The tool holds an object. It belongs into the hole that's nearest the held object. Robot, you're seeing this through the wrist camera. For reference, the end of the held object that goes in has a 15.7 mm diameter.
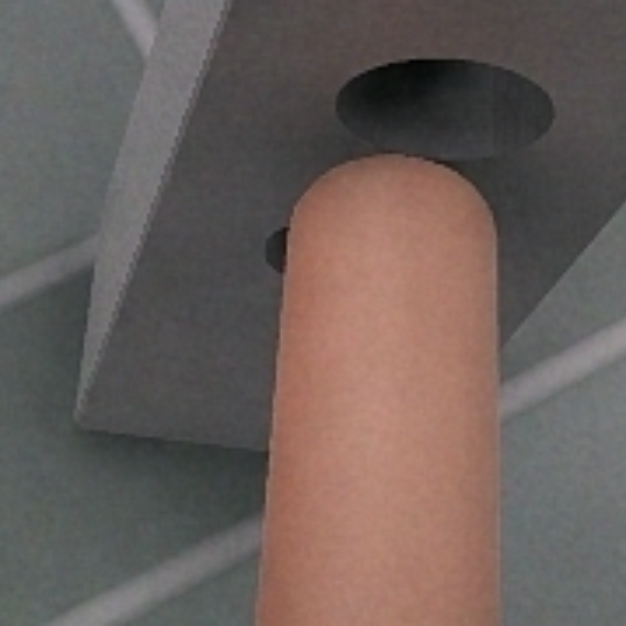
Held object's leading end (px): (394, 204)
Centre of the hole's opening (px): (445, 111)
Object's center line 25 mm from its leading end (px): (383, 480)
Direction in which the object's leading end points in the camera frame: [0.01, -0.67, 0.74]
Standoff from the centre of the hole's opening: 4 mm
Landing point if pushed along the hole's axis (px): (396, 155)
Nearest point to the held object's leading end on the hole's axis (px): (442, 161)
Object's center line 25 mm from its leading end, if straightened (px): (375, 527)

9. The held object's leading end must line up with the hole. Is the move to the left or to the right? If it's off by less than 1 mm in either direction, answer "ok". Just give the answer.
Right

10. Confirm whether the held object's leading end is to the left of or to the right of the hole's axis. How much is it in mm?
Left, 3 mm

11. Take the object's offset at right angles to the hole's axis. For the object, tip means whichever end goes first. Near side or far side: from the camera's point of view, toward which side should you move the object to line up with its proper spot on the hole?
Near side

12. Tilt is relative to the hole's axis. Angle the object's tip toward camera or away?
toward
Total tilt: 17°
